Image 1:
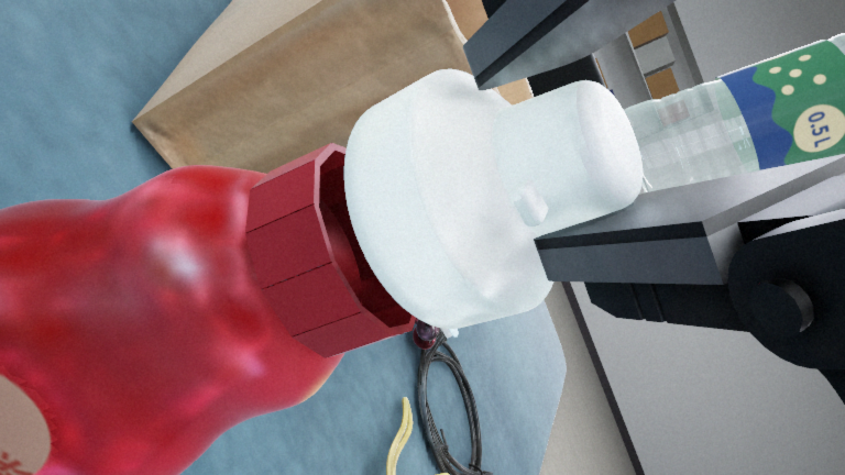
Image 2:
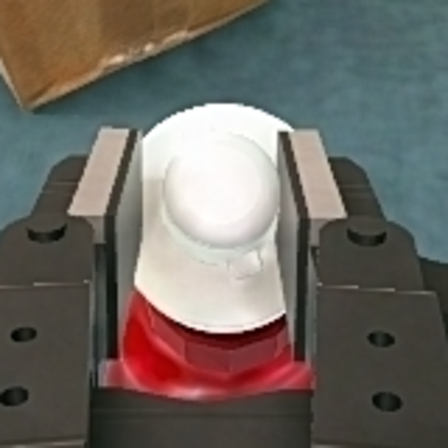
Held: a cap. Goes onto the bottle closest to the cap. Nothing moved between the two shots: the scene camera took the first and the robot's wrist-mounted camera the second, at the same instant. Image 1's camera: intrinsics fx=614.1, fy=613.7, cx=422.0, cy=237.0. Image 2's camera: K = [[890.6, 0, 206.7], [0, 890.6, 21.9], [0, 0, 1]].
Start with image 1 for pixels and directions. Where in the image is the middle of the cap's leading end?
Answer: x=428, y=213
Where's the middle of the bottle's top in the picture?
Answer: x=373, y=237
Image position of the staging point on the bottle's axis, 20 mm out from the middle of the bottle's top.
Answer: x=475, y=196
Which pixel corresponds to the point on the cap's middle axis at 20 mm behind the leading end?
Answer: x=525, y=174
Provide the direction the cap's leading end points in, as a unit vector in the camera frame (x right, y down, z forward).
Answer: [-0.76, 0.28, 0.58]
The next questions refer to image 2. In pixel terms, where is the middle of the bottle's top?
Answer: x=226, y=263
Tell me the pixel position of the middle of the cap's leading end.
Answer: x=223, y=223
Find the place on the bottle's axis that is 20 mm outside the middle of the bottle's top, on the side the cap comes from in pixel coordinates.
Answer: x=225, y=219
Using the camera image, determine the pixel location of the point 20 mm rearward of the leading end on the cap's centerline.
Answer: x=222, y=204
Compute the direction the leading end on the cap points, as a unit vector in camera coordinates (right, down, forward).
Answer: [0.03, 0.39, 0.92]
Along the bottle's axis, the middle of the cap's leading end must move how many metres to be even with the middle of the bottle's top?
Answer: 0.0100 m
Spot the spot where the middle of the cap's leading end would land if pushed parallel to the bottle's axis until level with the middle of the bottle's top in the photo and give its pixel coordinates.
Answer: x=224, y=245
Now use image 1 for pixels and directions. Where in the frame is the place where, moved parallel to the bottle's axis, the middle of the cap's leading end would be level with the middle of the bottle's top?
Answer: x=380, y=232
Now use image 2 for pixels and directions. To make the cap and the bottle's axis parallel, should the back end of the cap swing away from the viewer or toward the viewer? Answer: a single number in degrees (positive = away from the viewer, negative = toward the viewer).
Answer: 16
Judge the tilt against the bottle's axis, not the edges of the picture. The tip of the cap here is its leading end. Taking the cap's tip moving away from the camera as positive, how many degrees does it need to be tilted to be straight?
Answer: -16°
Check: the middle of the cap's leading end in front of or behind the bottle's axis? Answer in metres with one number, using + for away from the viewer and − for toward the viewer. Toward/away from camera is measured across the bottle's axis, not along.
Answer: 0.0040
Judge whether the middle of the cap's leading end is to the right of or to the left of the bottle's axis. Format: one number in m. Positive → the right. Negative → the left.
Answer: -0.0003
